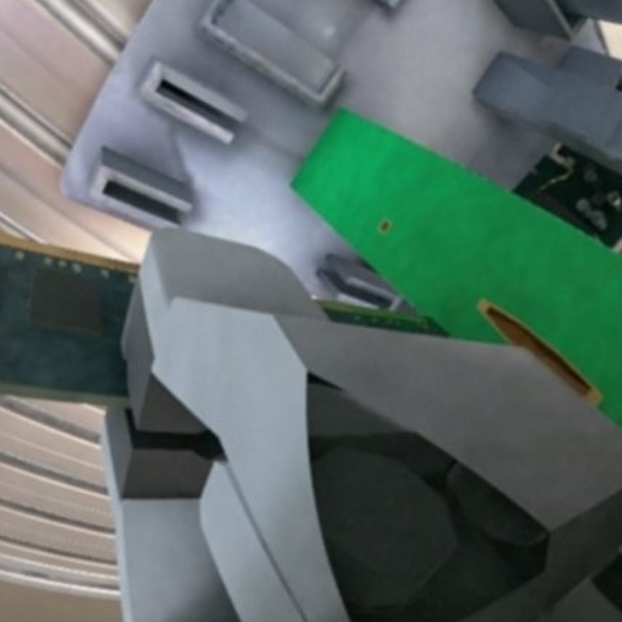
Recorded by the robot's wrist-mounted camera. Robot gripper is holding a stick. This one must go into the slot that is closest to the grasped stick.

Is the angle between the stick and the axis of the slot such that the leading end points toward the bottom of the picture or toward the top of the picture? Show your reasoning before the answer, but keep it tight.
Leading end at (469, 356)
50 mm back along its center line: (276, 340)
If it were straight, that would be at (291, 297)
The difference has a component of 45.7 px toward the bottom of the picture
At about 6.49 px/mm, that's 45.7 / 6.49 = 7.0 mm
Its rear end leans asin(7.0 / 50) = 8° that way, so its leading end points toward the top of the picture
Answer: Up

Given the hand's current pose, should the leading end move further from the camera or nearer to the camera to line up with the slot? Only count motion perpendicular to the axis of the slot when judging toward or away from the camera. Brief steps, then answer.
Leading end at (469, 356), slot at (534, 348)
Gap along the axis ≈ 3.0 mm
Pushed straight in, it lands at (476, 358)
Its miss has a component of 51.2 px further from the camera
Scale that way ≈ 3.83 px/mm
Offset = 51.2 / 3.83 = 13.4 mm
Answer: Nearer

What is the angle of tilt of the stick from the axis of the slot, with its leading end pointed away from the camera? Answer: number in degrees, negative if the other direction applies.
-1
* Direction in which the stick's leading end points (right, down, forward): [0.68, 0.18, 0.71]
